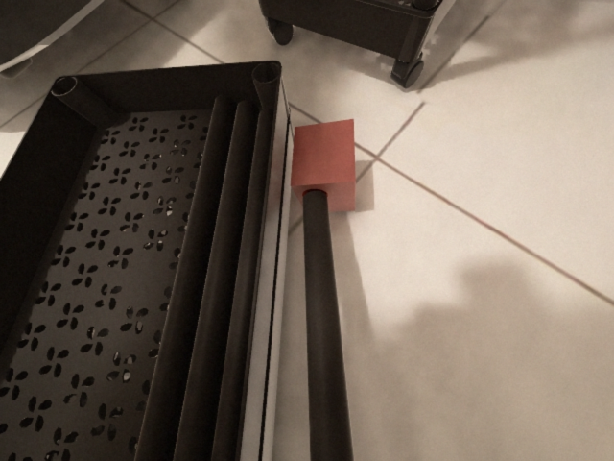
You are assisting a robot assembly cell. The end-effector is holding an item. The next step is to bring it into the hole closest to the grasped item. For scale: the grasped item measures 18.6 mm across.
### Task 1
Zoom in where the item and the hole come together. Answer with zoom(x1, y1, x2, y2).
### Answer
zoom(250, 180, 370, 300)
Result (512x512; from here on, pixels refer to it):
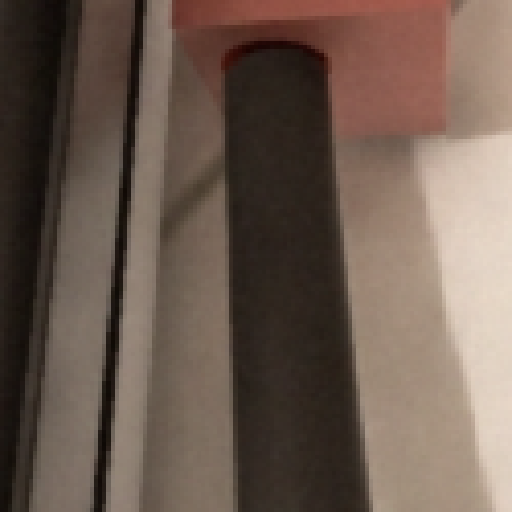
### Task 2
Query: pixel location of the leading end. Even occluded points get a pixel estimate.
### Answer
(275, 82)
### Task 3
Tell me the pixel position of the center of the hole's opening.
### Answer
(275, 66)
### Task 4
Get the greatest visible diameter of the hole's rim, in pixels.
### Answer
111
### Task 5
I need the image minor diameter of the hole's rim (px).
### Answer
51
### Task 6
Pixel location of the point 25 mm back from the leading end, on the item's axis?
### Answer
(283, 204)
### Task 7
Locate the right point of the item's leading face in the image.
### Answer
(328, 80)
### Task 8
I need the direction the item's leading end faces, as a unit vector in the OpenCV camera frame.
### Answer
[-0.03, -0.87, 0.49]
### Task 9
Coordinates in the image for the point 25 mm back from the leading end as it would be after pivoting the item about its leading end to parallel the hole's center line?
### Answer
(270, 216)
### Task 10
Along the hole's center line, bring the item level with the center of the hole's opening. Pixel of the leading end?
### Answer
(276, 55)
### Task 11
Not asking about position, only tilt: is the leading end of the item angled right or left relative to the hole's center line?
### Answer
left
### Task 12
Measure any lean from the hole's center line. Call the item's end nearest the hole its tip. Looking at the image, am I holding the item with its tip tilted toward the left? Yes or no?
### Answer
Yes
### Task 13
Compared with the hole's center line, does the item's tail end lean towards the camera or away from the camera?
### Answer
towards
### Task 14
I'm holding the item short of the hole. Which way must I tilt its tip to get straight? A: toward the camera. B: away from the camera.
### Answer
A
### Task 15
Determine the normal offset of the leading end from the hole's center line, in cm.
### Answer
0.45
